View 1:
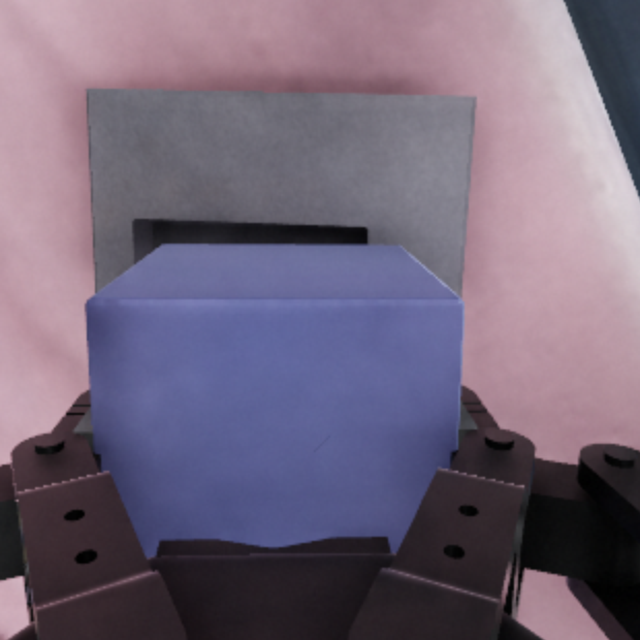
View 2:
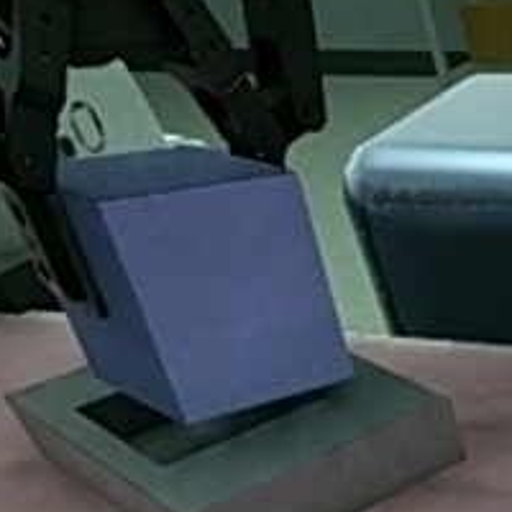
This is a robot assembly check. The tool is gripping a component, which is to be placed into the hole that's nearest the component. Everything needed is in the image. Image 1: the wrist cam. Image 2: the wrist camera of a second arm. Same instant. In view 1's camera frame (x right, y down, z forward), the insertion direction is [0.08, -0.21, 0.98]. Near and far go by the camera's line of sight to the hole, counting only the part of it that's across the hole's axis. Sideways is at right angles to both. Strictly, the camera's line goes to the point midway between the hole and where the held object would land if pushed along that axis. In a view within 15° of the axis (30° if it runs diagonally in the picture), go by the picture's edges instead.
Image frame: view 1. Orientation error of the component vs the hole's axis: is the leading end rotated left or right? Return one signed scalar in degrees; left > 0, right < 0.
5
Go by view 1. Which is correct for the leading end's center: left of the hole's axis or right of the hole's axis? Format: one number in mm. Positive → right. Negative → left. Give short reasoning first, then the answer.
Leading end at (281, 367), hole at (248, 344)
Gap along the axis ≈ 6.3 mm
Pushed straight in, it lands at (284, 359)
Its miss has a component of 39.6 px right
Scale that way ≈ 3.37 px/mm
Offset = 39.6 / 3.37 = 11.8 mm
Answer: 11.8
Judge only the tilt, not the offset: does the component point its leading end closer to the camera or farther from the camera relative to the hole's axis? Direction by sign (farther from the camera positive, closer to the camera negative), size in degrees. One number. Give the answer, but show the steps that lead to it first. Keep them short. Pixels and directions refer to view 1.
If it were straight, the component would be seen about 22° from end-on
It's seen about 19° from end-on
Its rear end leans 22 - 19 = 3° closer to the camera, so its leading end points farther from the camera
Answer: 3
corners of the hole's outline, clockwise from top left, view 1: (132, 218), (368, 227), (358, 463), (139, 449)
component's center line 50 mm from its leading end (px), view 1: (278, 445)
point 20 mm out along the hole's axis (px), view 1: (234, 368)
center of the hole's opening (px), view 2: (202, 402)
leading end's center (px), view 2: (226, 378)
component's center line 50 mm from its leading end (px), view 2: (171, 229)
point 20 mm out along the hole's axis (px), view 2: (175, 349)
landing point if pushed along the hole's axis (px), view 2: (234, 394)
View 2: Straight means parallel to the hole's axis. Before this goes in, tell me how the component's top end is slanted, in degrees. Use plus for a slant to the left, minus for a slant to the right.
-6°
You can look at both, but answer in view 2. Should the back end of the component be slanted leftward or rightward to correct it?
It should be slanted leftward.
